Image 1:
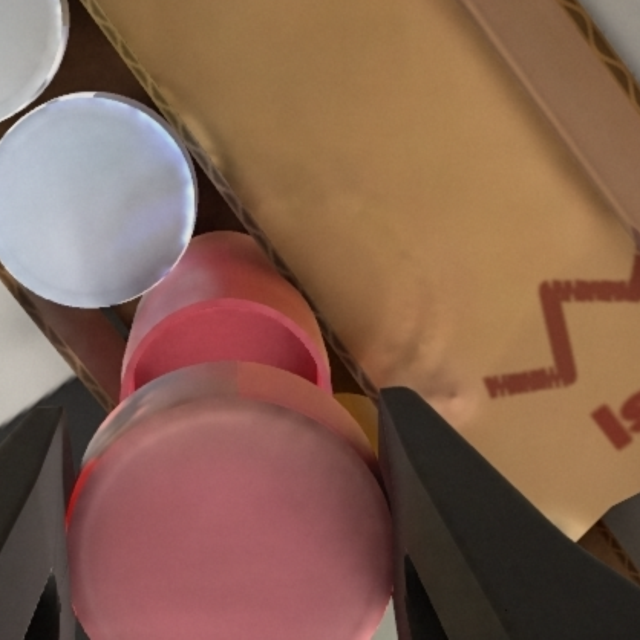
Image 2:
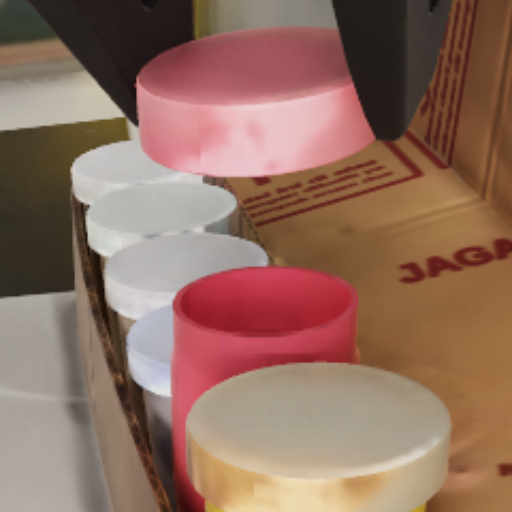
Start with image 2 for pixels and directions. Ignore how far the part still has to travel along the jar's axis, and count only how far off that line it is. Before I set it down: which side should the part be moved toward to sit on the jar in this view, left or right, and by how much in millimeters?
Right, 0.9 millimeters

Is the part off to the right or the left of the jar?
It's off to the left.

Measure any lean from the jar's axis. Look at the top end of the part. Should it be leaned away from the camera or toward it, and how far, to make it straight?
Away from the camera, 3 degrees

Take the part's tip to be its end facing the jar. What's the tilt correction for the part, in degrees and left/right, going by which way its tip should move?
2° left

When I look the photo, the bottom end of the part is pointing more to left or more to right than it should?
right

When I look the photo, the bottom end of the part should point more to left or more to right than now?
left

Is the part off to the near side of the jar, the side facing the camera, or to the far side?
near

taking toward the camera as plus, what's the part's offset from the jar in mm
+2.1 mm
